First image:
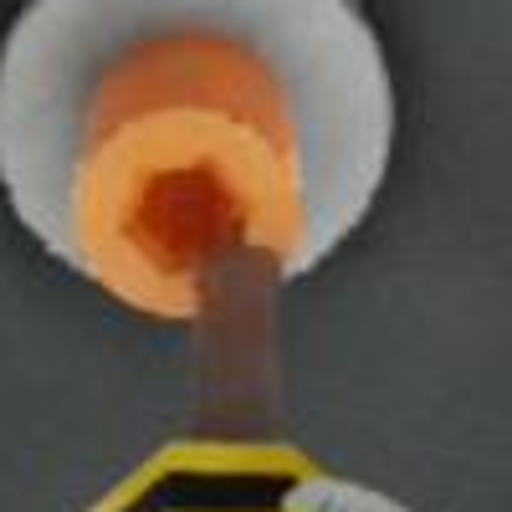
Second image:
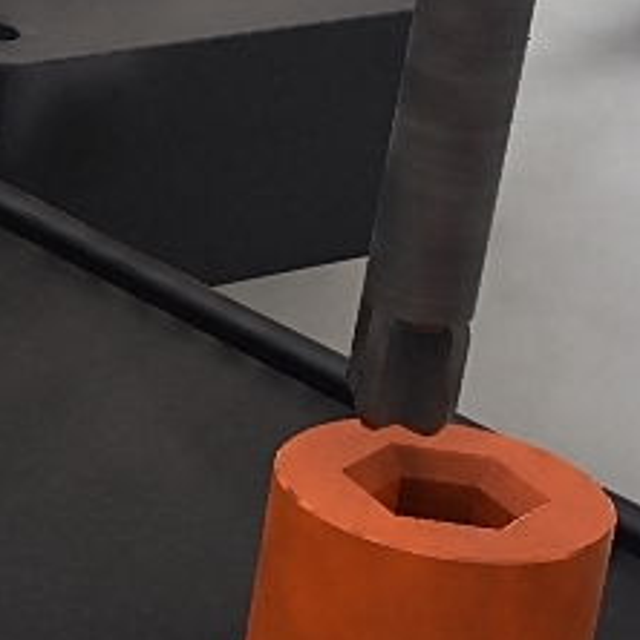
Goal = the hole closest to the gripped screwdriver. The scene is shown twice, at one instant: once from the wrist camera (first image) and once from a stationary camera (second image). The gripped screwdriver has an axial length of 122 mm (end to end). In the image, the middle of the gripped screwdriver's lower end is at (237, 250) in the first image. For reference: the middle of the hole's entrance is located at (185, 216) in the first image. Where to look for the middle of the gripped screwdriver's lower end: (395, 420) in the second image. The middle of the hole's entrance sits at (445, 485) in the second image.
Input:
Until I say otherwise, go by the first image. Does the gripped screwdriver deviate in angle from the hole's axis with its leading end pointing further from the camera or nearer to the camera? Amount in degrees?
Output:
0°

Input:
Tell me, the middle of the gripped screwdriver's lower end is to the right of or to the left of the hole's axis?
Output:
right

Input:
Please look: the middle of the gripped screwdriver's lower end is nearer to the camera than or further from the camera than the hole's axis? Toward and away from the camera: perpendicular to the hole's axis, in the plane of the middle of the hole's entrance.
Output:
further

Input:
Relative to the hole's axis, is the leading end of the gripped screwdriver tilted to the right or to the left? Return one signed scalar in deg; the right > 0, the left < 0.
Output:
1
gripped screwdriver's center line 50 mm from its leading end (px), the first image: (232, 471)
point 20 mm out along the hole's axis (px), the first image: (183, 287)
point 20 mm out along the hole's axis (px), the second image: (486, 257)
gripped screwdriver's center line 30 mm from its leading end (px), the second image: (463, 65)
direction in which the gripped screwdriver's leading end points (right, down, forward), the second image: [-0.15, 0.93, 0.33]
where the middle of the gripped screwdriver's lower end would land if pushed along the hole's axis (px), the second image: (382, 494)
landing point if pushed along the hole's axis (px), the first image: (236, 228)
